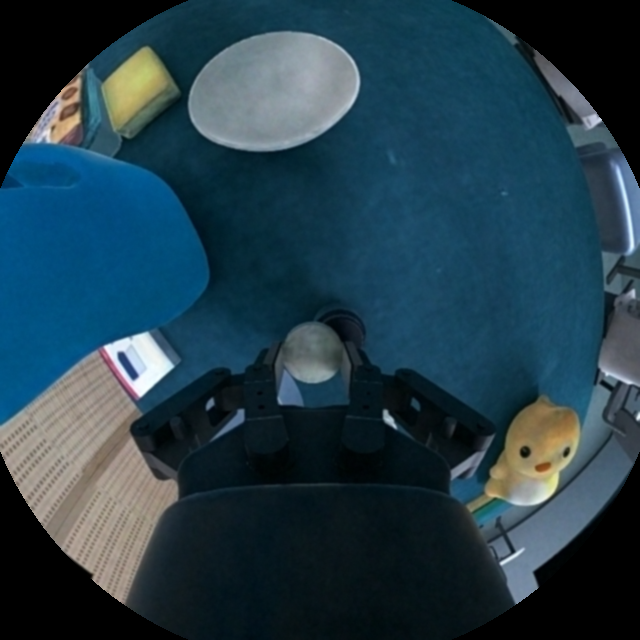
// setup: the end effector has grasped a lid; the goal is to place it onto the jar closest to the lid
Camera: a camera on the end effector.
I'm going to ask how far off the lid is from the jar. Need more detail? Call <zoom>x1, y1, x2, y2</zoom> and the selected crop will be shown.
<zoom>210, 270, 390, 450</zoom>
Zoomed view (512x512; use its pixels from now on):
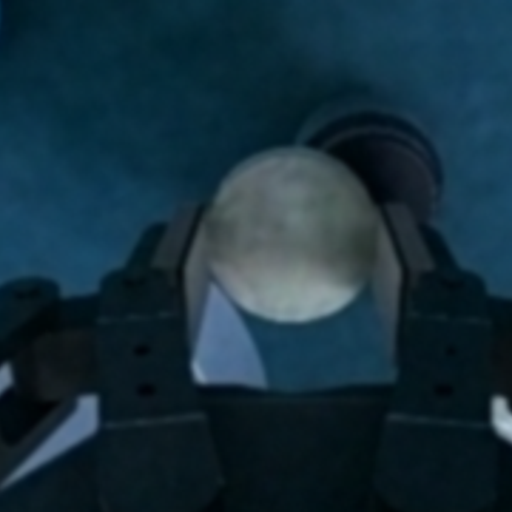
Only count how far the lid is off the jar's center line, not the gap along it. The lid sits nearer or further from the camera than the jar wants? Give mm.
Further, 2 mm.
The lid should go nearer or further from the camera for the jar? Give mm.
Nearer, 2 mm.
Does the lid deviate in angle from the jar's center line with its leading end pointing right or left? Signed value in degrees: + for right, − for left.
-2
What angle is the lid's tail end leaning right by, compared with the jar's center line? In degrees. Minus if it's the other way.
2
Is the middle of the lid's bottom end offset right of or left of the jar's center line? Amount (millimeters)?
left, 20 mm
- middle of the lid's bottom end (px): (292, 229)
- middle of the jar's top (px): (372, 202)
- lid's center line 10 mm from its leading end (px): (292, 241)
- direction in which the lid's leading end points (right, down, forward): [-0.03, -0.15, 0.99]
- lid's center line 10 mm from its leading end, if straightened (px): (291, 247)
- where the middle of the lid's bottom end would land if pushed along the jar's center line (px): (292, 220)
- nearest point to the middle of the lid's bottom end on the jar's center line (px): (374, 210)
